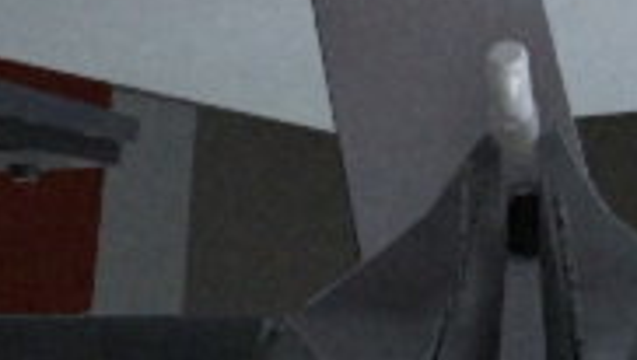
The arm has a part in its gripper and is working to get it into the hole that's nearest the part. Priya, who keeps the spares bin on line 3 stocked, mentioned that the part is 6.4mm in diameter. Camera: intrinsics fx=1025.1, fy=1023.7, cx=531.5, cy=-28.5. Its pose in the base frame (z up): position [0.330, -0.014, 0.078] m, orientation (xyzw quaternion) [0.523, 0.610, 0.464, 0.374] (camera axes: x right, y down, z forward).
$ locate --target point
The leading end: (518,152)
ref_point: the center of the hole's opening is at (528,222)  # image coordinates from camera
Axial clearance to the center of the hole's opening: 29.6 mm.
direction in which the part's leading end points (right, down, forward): [0.06, 0.70, 0.71]
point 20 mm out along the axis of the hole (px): (526,214)

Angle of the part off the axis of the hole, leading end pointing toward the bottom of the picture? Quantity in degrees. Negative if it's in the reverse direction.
28

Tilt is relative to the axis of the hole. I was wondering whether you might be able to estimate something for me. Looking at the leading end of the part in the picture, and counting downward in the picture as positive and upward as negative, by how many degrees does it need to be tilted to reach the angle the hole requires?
-28°

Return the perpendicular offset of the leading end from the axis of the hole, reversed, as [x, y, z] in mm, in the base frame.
[-0.1, 0.7, 8.1]
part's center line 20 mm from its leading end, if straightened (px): (514,132)
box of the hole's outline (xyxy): [494, 186, 562, 258]

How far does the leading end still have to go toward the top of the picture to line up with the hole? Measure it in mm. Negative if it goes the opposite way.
-8

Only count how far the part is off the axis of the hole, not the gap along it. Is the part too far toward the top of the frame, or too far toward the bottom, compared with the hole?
Too far toward the top

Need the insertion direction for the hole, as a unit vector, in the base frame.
[0.98, 0.19, 0.00]
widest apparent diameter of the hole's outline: 72 px
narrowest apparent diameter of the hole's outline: 68 px
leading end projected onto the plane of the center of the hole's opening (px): (522,173)
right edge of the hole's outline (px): (563,222)
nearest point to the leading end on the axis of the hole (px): (524,210)
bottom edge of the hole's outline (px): (528,258)
